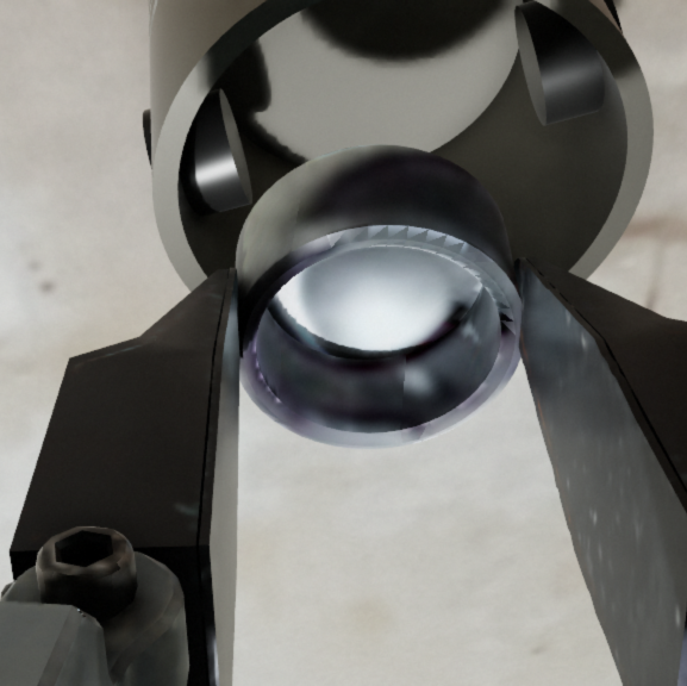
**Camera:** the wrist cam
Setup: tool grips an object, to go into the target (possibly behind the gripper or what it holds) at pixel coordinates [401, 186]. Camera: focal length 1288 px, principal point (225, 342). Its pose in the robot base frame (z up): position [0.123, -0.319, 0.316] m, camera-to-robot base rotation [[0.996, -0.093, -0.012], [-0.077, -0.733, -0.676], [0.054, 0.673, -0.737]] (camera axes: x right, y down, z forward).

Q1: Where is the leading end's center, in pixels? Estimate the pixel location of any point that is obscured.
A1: (370, 255)

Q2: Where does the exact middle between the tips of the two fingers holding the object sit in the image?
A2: (374, 289)

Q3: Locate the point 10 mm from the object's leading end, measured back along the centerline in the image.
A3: (377, 313)

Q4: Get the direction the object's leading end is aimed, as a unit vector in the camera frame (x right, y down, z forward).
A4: [0.01, -0.65, 0.76]

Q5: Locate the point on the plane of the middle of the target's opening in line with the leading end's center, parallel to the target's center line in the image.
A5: (349, 162)

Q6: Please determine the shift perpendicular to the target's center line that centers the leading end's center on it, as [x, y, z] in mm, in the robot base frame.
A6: [6.4, -4.2, 0.0]

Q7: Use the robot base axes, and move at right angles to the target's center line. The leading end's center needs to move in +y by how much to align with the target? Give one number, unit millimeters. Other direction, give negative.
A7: -4.2

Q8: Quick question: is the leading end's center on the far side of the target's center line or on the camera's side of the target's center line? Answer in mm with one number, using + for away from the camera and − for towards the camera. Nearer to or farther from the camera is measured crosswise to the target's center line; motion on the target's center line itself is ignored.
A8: -5.4

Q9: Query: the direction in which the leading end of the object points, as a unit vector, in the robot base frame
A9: [0.06, -0.04, -1.00]

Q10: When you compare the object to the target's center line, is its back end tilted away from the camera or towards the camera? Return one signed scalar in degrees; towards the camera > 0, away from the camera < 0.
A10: 3

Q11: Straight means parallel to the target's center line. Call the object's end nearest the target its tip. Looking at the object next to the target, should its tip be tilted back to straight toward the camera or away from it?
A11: Its tip should be tilted back toward the camera.

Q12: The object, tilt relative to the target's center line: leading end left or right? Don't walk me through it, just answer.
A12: right
